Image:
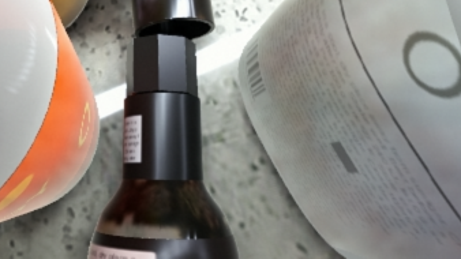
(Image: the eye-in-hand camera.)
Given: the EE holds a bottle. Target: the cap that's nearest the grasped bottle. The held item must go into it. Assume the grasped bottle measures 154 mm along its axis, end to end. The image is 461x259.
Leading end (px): (160, 45)
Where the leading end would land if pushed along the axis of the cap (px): (159, 34)
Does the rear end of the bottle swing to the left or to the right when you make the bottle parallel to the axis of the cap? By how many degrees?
Right, 5 degrees
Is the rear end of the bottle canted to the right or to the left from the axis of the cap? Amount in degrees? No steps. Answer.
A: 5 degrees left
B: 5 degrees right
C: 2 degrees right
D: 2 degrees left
A
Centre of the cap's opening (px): (174, 31)
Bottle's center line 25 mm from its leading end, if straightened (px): (167, 106)
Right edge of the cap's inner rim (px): (210, 27)
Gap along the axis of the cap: 5 mm
